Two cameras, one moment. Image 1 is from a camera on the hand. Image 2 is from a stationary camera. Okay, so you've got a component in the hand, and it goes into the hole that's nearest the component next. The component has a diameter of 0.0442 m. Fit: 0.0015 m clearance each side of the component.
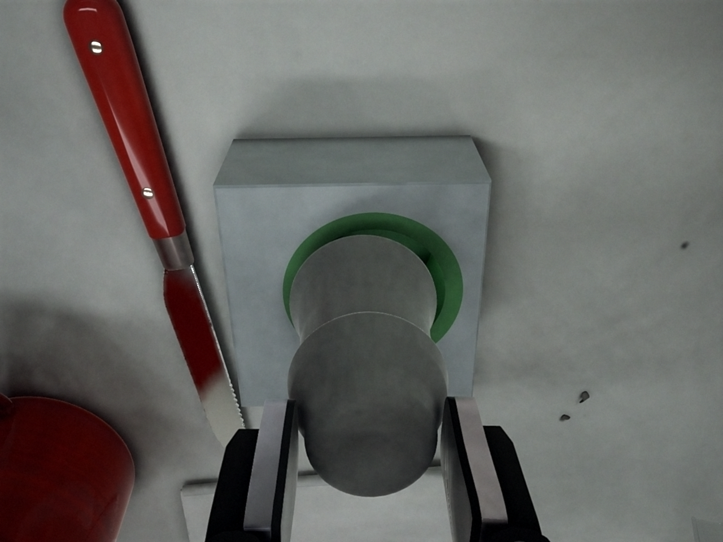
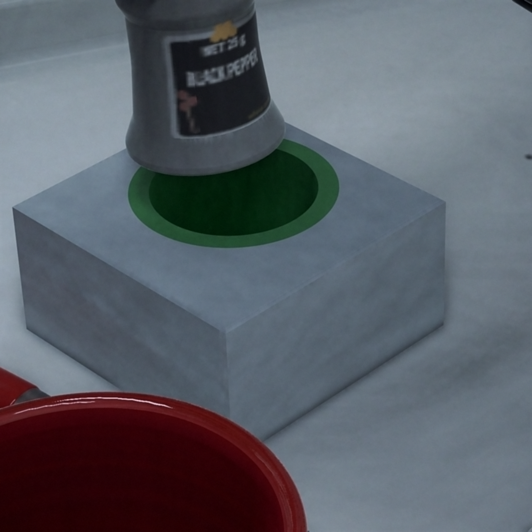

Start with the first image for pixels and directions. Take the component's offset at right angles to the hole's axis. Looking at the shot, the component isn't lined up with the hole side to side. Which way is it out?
Left
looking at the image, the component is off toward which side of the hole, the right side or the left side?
the left side
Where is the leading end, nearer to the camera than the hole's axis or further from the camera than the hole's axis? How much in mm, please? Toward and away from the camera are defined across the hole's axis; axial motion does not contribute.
Nearer, 7 mm
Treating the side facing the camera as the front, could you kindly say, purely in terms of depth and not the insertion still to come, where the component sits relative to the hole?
In front of it
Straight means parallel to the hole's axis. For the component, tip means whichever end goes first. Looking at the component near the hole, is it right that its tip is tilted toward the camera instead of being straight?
No
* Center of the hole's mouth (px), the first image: x=373, y=294
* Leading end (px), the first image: x=363, y=301
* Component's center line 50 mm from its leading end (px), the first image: x=368, y=395
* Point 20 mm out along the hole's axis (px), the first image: x=374, y=329
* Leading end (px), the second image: x=206, y=139
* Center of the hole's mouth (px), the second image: x=233, y=188
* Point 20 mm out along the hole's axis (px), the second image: x=230, y=126
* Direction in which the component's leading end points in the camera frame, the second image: [0.10, 0.86, 0.50]
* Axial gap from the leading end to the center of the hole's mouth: 15 mm
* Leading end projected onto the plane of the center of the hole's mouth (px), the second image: x=208, y=184
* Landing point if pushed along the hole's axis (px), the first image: x=362, y=277
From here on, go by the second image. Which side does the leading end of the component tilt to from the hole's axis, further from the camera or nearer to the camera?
Nearer
